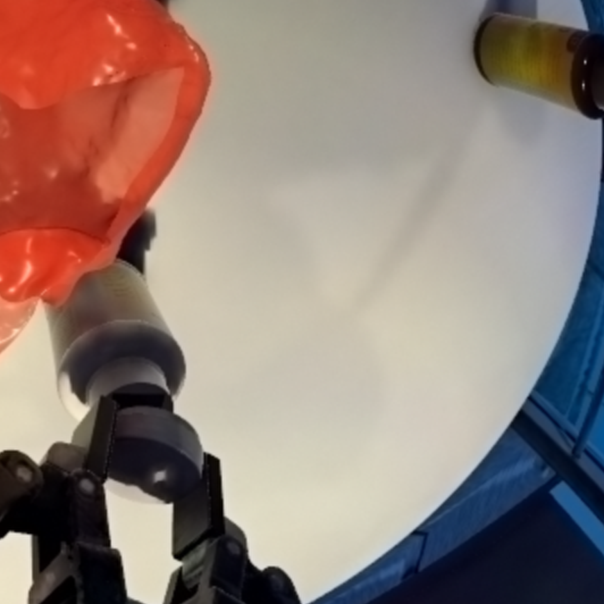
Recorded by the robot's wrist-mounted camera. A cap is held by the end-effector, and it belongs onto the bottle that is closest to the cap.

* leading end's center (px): [151, 440]
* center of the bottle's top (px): [134, 415]
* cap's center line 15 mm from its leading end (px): [144, 473]
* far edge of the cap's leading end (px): [161, 469]
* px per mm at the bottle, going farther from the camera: 1.9
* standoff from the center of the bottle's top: 15 mm
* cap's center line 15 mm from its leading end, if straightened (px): [162, 469]
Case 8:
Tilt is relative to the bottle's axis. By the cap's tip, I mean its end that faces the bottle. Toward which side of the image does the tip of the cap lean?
Right
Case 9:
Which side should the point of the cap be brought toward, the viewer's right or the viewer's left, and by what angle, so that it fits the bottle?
The viewer's left, 24.5°
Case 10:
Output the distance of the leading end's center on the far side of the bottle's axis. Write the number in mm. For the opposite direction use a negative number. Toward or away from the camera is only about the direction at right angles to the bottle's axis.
1
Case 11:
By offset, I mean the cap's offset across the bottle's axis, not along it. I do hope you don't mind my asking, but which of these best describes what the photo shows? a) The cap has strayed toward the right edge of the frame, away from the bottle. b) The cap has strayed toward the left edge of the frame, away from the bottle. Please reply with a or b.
a
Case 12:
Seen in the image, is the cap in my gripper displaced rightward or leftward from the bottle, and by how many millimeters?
Rightward, 3 mm
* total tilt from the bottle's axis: 24.5°
